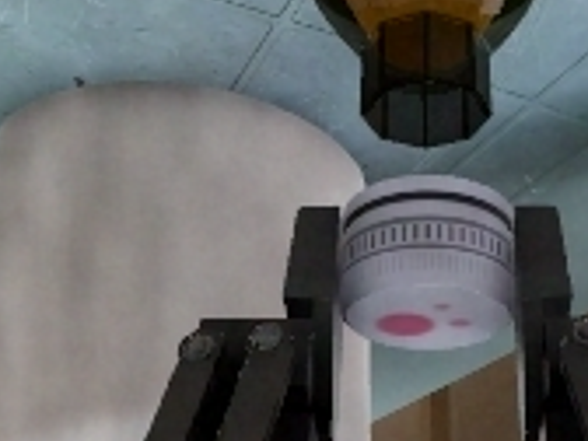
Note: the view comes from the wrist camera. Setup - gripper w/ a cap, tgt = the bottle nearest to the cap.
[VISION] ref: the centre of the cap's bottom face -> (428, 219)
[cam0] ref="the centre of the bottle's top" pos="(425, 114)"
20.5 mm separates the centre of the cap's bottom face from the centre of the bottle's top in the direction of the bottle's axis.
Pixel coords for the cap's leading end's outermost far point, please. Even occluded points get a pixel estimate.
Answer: (428, 258)
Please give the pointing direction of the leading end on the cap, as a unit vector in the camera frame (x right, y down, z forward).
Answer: [0.01, -0.90, 0.43]
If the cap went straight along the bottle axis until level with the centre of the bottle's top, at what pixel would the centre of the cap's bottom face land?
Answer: (426, 119)
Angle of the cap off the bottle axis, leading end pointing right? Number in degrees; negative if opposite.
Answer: 1
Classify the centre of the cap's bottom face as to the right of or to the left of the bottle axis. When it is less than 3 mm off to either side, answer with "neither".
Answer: neither
